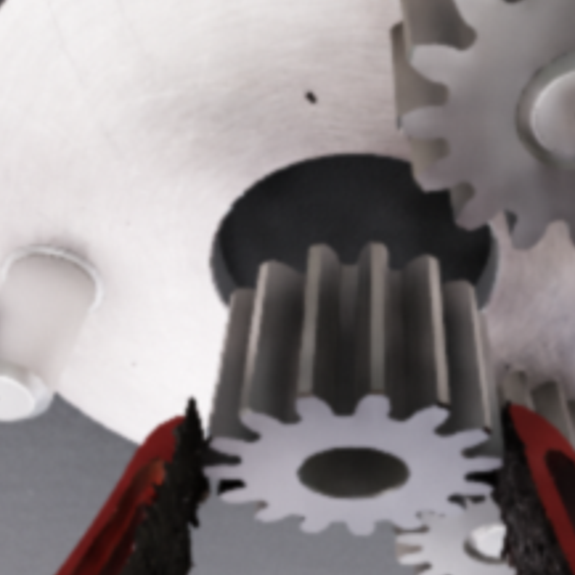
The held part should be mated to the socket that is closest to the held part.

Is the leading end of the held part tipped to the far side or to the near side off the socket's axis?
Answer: near side
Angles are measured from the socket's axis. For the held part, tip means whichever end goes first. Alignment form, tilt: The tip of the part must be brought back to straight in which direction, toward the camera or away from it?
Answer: The tip must be brought back 7° away from the camera.
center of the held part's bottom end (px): (356, 328)
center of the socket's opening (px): (356, 275)
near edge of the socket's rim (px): (357, 154)
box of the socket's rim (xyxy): [214, 155, 498, 369]
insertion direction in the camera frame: [-0.02, -0.61, 0.79]
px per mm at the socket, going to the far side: 4.2
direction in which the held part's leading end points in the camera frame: [-0.01, -0.70, 0.71]
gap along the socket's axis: 12.8 mm
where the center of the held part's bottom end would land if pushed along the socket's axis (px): (357, 276)
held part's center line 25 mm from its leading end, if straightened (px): (355, 461)
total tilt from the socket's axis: 7°
